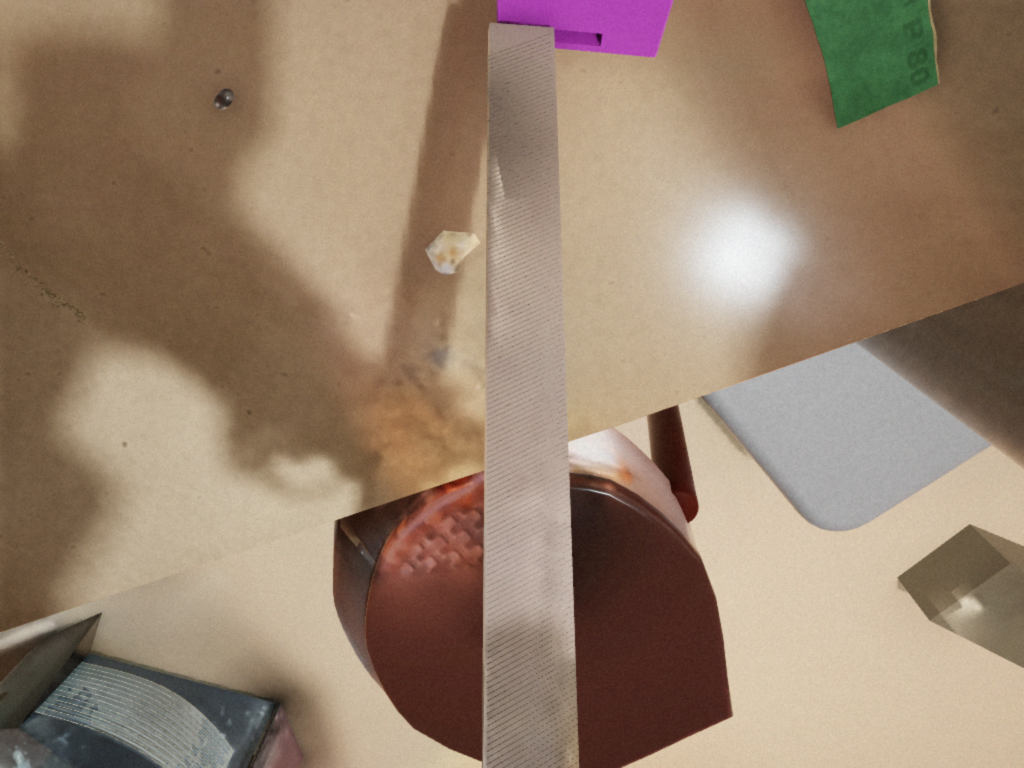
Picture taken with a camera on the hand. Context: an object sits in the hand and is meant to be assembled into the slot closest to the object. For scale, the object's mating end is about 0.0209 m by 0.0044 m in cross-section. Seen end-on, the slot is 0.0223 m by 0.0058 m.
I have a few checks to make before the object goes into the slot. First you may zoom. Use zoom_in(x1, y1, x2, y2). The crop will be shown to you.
zoom_in(400, 0, 670, 270)
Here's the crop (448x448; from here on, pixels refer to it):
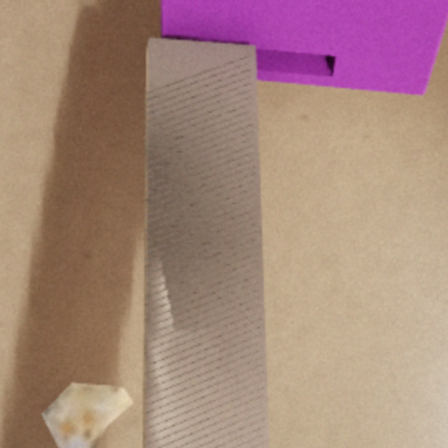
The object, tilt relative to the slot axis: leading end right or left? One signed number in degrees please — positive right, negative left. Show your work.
Leading end at [201, 45]
50 mm back along its center line: [200, 298]
If it were straight, that would be at [173, 294]
The difference has a component of 27.2 px right
At about 5.75 px/mm, that's 27.2 / 5.75 = 4.7 mm
Its rear end leans asin(4.7 / 50) = 5° that way, so its leading end points left
So: -5
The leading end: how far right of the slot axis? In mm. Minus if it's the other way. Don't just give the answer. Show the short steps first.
Leading end at [201, 45], slot at [275, 61]
Gap along the axis ≈ 2.8 mm
Pushed straight in, it lands at [202, 32]
Its miss has a component of 75.2 px left
Scale that way ≈ 5.4 px/mm
Offset = 75.2 / 5.4 = 13.9 mm
So: -13.9
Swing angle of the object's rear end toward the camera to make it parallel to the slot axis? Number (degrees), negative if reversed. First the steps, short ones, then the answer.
If it were straight, the object would be seen about 51° from end-on
It's seen about 53° from end-on
Its rear end leans 53 - 51 = 2° away from the camera, so its leading end points toward the camera
So: 2
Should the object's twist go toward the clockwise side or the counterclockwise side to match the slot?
counterclockwise
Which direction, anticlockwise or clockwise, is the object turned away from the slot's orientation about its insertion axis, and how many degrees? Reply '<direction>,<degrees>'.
clockwise,10
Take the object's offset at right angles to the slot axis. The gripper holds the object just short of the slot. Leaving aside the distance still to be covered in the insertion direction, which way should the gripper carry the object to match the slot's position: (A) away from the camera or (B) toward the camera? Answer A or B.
A
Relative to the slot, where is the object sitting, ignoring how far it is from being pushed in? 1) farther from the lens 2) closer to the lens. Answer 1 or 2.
2
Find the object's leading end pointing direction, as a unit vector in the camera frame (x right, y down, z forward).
[0.00, -0.98, 0.20]
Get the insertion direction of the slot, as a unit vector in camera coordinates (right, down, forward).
[0.10, -0.97, 0.22]
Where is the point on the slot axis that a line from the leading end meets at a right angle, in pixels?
[273, 73]
